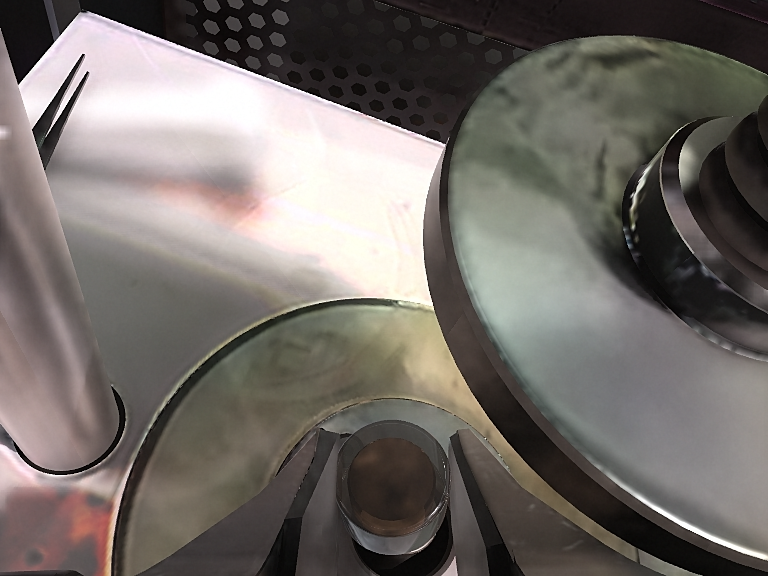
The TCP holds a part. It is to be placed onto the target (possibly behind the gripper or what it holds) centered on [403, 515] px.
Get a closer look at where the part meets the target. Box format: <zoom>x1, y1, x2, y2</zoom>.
<zoom>280, 376, 480, 576</zoom>
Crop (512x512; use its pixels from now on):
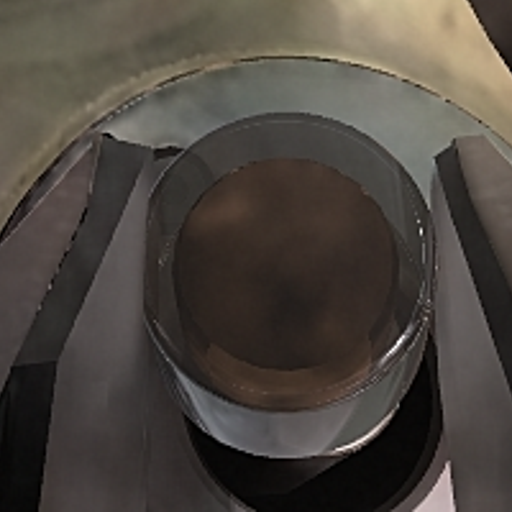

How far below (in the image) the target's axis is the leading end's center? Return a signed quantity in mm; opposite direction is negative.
-0.1

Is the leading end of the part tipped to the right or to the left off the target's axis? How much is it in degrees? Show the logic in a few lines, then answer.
Leading end at [287, 312]
10 mm back along its center line: [286, 277]
If it were straight, that would be at [314, 285]
The difference has a component of 27.9 px to the left
At about 11.75 px/mm, that's 27.9 / 11.75 = 2.4 mm
Its tail end leans asin(2.4 / 10) = 14° that way, so its leading end points to the right
Answer: 14 degrees right

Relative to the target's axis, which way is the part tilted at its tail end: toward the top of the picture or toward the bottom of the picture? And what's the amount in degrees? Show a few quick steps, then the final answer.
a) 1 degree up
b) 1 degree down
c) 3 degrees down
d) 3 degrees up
Leading end at [287, 312]
10 mm back along its center line: [286, 277]
If it were straight, that would be at [314, 285]
The difference has a component of 6.8 px toward the top of the picture
At about 12.2 px/mm, that's 6.8 / 12.2 = 0.6 mm
Its tail end leans asin(0.6 / 10) = 3° that way, so its leading end points toward the bottom of the picture
Answer: d

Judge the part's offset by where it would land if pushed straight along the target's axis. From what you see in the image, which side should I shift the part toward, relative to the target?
The right
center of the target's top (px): [317, 355]
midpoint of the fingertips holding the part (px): [283, 127]
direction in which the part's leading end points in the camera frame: [0.02, 0.55, 0.84]
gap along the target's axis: 16.5 mm
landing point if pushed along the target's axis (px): [247, 351]
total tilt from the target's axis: 14 degrees
